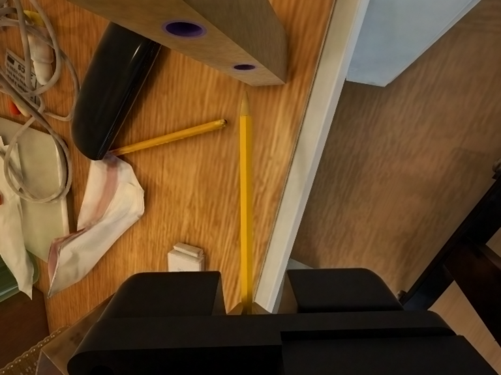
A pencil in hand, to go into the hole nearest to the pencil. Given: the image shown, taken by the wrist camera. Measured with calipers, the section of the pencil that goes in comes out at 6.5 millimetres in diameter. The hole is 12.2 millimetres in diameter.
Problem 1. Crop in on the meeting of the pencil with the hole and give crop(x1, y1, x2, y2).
crop(210, 50, 330, 170)
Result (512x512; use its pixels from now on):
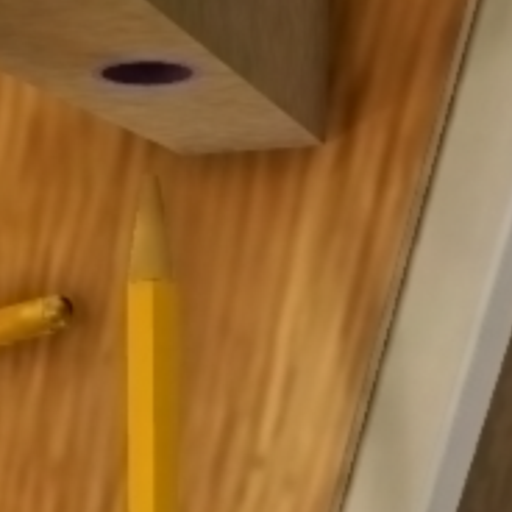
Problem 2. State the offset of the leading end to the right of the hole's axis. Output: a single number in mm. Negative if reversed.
0.2
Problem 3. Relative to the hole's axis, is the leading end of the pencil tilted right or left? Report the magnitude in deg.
1 degree right
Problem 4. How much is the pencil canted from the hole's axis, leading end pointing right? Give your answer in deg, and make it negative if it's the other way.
1
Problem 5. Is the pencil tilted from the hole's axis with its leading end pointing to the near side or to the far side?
far side
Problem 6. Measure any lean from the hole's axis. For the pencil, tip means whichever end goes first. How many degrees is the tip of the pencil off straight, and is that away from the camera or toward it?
12°, away from the camera
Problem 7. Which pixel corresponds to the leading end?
(150,176)
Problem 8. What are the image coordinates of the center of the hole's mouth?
(147,73)
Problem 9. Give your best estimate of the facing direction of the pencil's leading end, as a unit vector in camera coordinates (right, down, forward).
[-0.01, -1.00, -0.05]
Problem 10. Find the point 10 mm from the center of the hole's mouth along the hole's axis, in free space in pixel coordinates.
(149,155)
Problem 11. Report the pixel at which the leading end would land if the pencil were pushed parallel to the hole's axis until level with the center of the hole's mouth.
(148,70)
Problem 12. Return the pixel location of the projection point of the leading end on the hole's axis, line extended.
(149,178)
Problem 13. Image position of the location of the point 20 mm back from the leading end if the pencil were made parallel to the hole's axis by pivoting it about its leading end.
(153,330)
